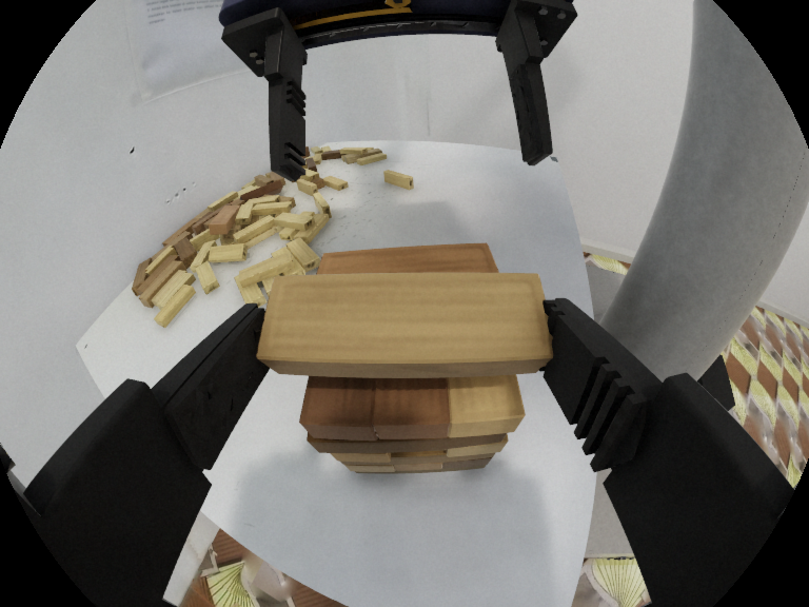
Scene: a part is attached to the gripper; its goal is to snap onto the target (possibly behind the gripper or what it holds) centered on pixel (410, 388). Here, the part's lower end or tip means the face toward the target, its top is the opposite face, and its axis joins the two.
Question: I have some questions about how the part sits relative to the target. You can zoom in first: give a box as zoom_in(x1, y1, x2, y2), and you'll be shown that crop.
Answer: zoom_in(140, 160, 540, 560)
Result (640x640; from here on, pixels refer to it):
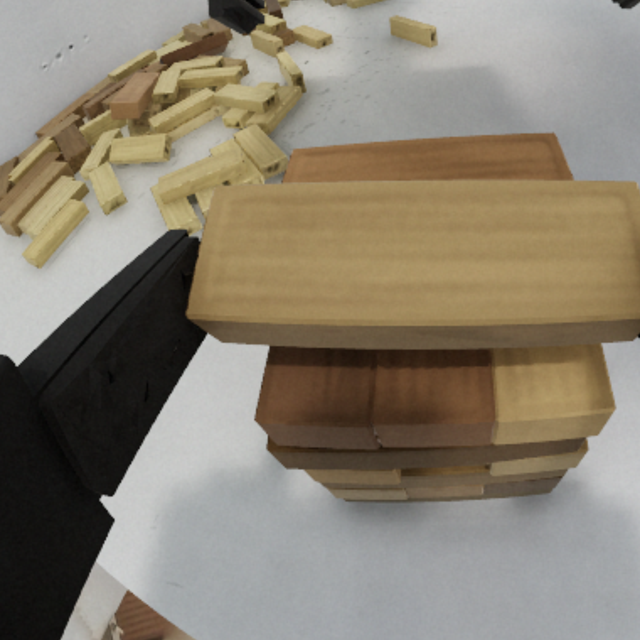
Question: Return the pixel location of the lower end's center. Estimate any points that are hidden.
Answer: (425, 282)
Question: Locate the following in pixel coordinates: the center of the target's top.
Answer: (432, 366)
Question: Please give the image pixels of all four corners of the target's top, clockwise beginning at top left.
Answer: (375, 318), (488, 313), (498, 420), (369, 424)
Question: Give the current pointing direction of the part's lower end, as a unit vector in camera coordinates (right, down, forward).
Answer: [0.03, 0.48, 0.88]
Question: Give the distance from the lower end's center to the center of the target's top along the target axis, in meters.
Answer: 0.019
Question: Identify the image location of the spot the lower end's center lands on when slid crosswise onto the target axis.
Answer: (426, 305)
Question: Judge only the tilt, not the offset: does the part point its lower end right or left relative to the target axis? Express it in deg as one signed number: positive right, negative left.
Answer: -1
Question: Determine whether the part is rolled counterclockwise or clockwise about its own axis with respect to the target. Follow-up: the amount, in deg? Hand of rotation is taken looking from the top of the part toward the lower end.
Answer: 1° clockwise
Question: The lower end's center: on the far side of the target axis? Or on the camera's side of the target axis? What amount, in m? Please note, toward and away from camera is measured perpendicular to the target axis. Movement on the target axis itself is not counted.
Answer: 0.005 m to the far side
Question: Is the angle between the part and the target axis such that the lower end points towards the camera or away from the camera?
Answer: Away
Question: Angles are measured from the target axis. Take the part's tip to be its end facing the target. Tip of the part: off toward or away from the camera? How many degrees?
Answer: Away, 17°
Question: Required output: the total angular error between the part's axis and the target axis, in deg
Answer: 17
